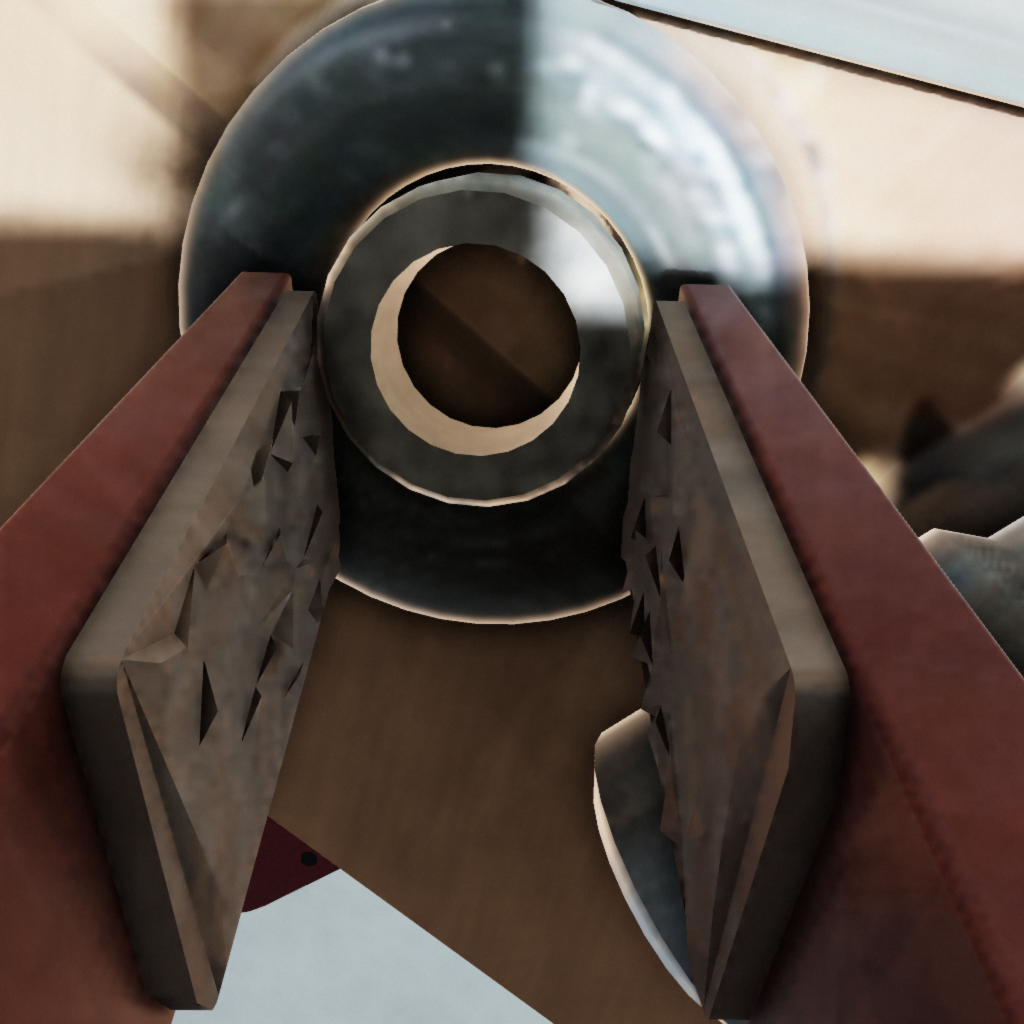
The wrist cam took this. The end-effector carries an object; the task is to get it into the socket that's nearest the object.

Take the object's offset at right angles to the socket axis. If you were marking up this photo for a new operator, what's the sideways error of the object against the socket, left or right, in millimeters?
Right, 1.1 mm
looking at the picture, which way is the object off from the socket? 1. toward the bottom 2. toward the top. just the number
2
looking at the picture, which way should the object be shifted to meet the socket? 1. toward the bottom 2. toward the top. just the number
1
